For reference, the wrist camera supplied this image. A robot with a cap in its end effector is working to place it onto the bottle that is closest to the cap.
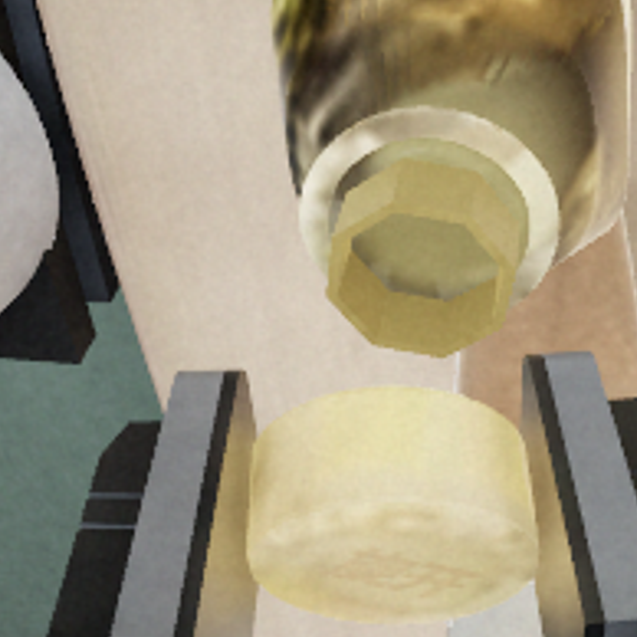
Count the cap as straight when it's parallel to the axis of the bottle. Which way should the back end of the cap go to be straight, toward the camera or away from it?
Toward the camera, by 10°.

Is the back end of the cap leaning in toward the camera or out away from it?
away

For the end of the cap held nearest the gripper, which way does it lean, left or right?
right

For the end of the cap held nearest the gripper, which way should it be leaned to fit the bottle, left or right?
left

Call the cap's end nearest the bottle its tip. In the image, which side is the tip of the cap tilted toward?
Left

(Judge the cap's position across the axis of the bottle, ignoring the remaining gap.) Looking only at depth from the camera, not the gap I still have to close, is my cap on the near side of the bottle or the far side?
It's on the far side.

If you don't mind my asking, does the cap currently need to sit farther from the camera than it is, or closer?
closer
